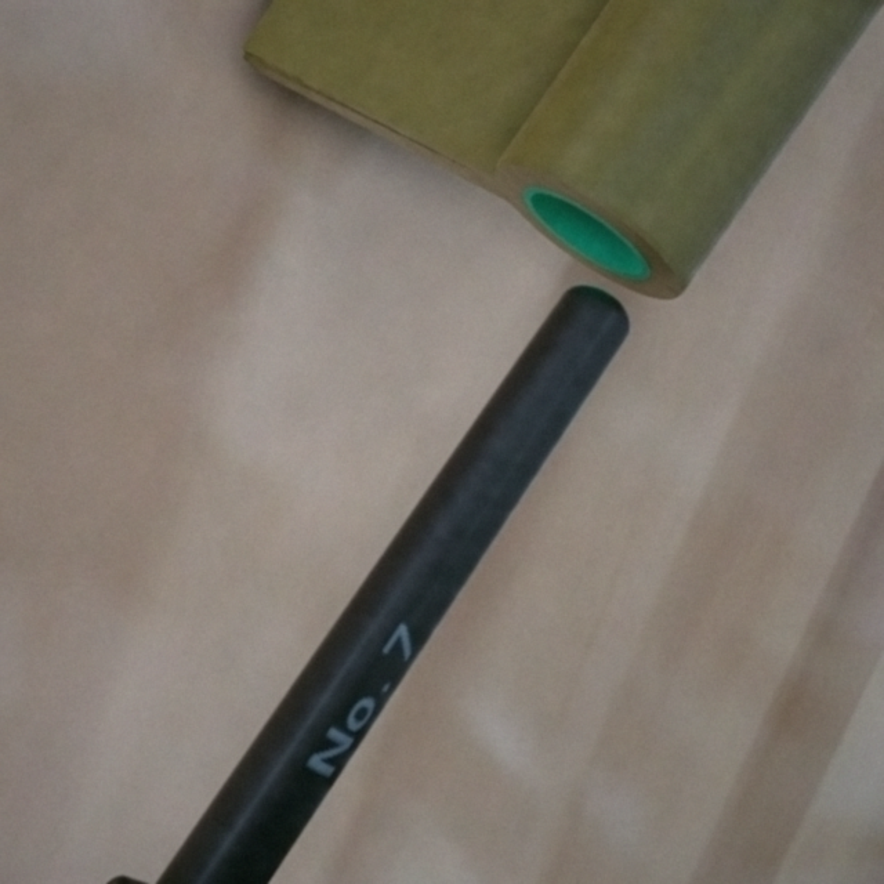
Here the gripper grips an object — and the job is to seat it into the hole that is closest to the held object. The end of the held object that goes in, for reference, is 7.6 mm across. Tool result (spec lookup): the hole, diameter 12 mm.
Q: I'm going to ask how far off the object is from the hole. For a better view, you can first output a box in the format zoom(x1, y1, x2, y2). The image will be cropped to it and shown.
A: zoom(400, 110, 840, 550)
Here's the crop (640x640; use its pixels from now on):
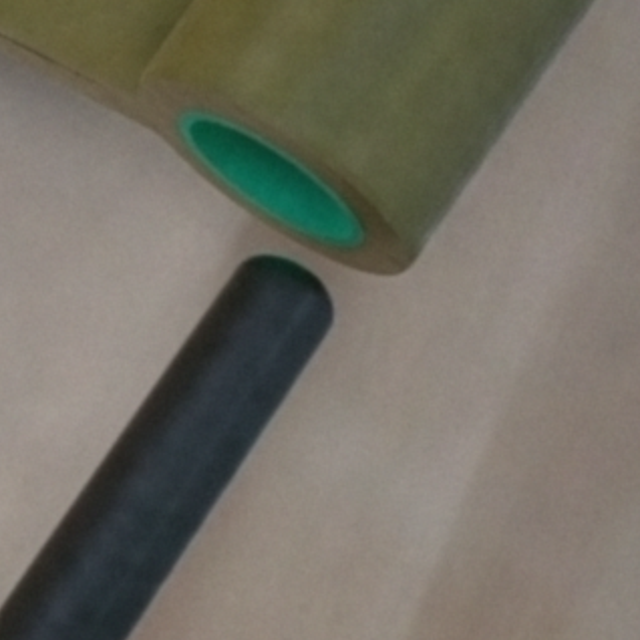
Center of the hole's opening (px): (270,181)
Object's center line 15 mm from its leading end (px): (170,465)
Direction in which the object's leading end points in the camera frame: [0.56, -0.82, 0.14]
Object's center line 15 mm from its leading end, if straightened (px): (165,467)
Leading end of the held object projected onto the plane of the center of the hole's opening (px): (330,229)
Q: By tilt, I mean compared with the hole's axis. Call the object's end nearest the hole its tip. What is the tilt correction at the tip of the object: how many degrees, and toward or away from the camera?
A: 8° toward the camera
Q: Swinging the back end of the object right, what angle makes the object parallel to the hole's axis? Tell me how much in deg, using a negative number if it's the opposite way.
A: -1
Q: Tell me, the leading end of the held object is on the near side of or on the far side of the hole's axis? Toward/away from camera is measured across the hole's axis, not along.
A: Far side
